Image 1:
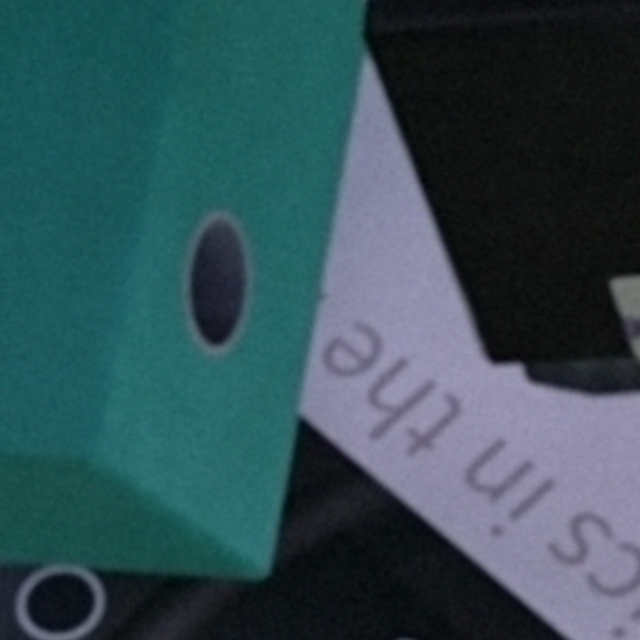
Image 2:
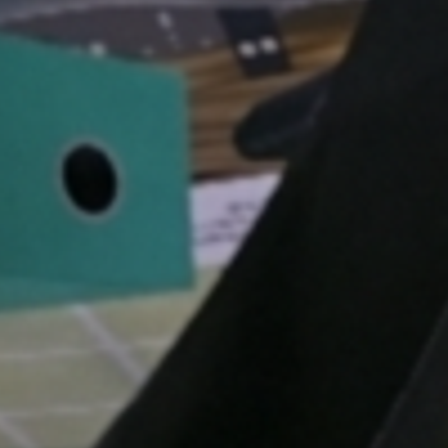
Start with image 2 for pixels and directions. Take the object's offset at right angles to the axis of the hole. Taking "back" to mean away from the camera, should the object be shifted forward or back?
forward

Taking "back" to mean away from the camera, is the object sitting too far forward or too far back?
too far back

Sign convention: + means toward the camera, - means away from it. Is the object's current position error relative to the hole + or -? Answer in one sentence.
The error is -.

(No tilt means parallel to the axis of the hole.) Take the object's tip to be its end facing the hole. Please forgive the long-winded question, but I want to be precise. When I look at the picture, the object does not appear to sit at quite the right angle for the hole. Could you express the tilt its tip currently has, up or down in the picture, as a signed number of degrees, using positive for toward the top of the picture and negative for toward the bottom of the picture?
-7°

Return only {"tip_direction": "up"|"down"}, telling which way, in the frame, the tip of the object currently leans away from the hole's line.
{"tip_direction": "down"}

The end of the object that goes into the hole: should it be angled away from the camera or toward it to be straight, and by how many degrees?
Toward the camera, 7°

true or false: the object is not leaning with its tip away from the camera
false

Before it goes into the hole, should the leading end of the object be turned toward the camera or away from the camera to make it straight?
toward
